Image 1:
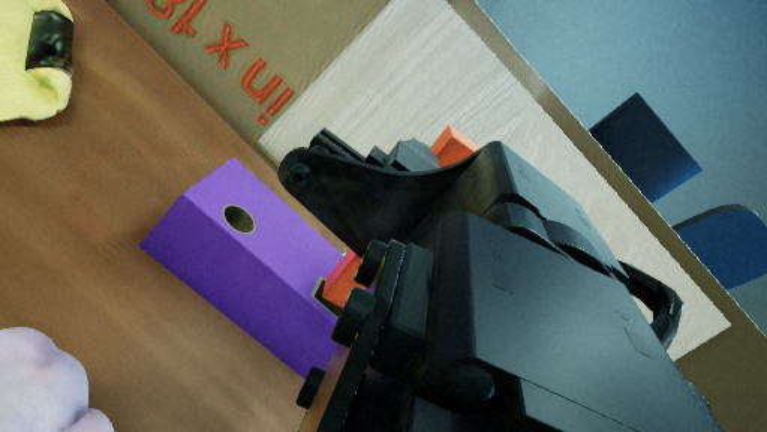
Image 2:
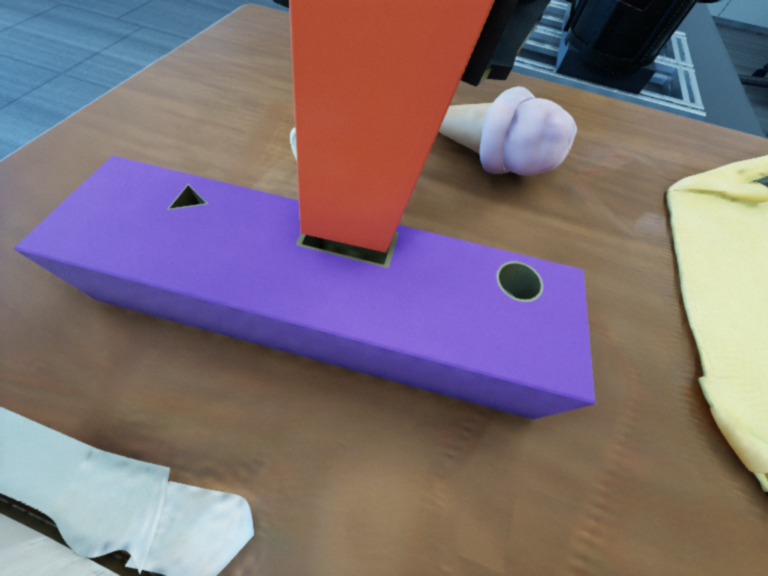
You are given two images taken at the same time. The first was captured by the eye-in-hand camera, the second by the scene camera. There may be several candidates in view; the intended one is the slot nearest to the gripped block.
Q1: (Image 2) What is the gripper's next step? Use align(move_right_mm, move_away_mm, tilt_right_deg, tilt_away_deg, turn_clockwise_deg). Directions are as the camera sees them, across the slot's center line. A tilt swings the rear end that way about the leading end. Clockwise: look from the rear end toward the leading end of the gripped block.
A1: align(0.2, -0.4, -8, 5, 8)
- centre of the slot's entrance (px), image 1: (342, 308)
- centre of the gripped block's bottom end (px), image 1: (350, 302)
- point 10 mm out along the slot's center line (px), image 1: (357, 296)
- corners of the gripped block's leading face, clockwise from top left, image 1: (325, 278), (376, 307), (376, 327), (321, 297)
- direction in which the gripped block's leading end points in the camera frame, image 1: [-0.58, 0.71, 0.40]
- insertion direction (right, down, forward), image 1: [-0.69, 0.60, 0.41]
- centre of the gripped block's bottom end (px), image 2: (347, 227)
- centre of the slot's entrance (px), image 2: (348, 238)
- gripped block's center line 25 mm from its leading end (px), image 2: (358, 171)
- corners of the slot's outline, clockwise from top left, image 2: (315, 214), (393, 233), (384, 264), (301, 244)
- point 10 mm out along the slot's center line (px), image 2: (347, 218)
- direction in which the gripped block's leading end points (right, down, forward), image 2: [-0.21, 0.41, 0.89]
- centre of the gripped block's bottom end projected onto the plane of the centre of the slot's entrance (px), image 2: (348, 237)
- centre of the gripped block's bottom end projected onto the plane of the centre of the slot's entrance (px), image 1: (342, 309)
